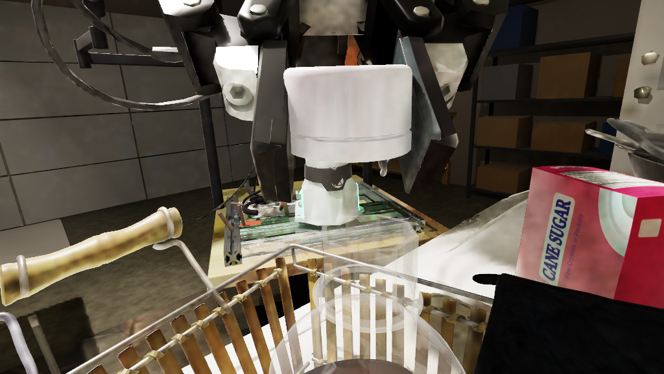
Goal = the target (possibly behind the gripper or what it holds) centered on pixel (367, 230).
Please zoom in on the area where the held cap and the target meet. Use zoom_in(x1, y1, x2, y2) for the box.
zoom_in(170, 0, 480, 310)
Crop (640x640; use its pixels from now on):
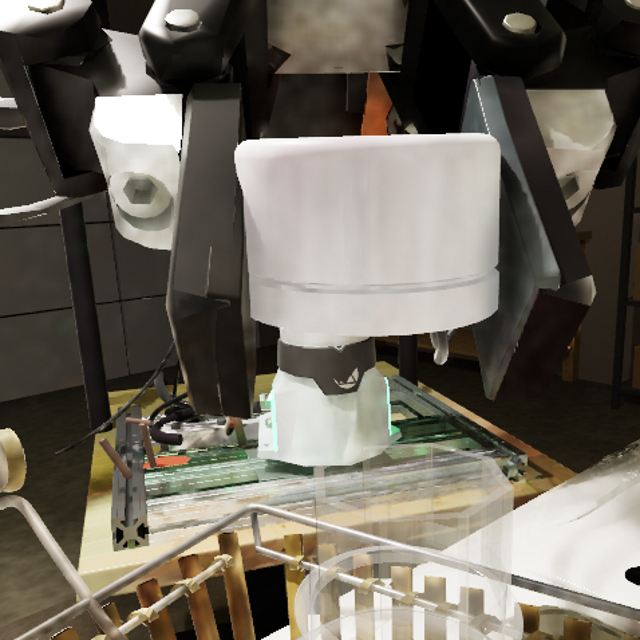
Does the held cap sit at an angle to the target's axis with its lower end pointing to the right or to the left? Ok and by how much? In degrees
left, 1 degree
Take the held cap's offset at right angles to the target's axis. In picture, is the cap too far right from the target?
No
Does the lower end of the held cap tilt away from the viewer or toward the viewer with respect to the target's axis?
away
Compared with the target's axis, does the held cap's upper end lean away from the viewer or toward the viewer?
toward
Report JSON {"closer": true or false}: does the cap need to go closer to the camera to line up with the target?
{"closer": true}
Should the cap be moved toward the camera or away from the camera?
toward the camera
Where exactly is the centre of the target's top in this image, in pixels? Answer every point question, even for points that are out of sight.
[407, 477]
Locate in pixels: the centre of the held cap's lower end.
[367, 303]
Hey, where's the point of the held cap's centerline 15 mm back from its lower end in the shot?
[366, 177]
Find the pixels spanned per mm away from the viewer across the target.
3.0
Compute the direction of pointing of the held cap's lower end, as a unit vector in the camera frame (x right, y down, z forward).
[0.03, 0.94, 0.34]
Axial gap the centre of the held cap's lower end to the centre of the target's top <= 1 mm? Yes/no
no
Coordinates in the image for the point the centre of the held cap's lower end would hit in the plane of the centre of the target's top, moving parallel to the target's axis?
[372, 473]
